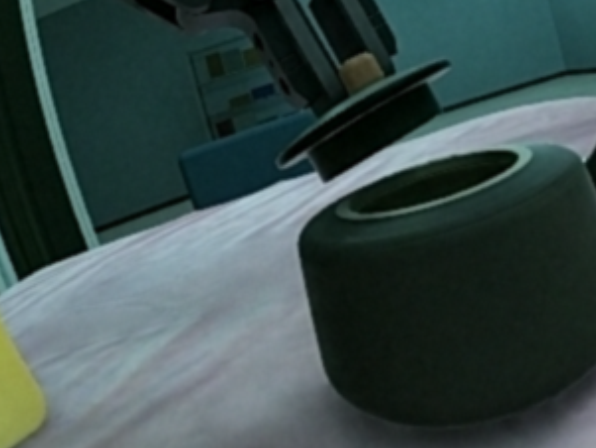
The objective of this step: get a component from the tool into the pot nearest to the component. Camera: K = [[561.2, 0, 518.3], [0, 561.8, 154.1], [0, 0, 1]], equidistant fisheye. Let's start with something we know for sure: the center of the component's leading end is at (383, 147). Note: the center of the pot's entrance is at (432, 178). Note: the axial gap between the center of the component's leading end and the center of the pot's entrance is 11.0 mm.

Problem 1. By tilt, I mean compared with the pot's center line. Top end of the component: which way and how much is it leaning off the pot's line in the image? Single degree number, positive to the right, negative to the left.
-14°
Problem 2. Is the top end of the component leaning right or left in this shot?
Left.
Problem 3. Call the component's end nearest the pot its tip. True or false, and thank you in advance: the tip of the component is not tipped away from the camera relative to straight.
True
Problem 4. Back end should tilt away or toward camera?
toward
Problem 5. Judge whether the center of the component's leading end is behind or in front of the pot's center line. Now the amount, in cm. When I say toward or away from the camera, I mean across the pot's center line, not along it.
Hard to tell from this view: somewhere between 0.4 cm behind and 1.6 cm behind. A closer look or another angle would help.
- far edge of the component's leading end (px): (386, 144)
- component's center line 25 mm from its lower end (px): (342, 75)
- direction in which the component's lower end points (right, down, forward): [0.49, 0.86, 0.15]
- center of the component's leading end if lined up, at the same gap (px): (421, 141)
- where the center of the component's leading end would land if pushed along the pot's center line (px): (394, 182)
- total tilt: 15 deg
